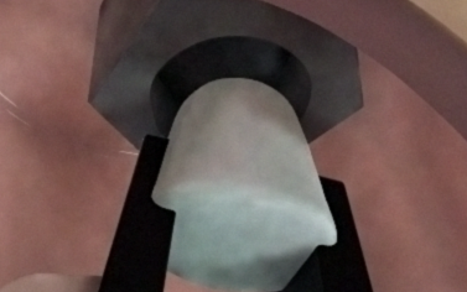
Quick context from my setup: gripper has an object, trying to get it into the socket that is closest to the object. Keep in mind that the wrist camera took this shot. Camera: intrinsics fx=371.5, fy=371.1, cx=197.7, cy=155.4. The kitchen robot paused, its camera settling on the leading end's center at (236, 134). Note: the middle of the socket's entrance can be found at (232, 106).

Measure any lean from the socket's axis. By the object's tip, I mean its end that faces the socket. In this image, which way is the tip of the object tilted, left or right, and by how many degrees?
Right, 6 degrees
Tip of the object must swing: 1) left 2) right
1
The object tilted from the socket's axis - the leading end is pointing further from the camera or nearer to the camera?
Further
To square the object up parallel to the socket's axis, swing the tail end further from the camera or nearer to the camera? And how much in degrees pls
Further, 16°
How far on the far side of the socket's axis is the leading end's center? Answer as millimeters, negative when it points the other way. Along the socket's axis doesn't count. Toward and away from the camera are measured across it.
2.9
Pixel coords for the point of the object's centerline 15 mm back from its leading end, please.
(235, 185)
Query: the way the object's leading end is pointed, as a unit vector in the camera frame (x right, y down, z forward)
[0.08, -0.65, 0.76]
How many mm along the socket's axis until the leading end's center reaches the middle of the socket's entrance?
5.4 mm
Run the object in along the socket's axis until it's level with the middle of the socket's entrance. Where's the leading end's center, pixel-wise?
(233, 115)
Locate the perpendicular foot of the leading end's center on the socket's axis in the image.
(235, 126)
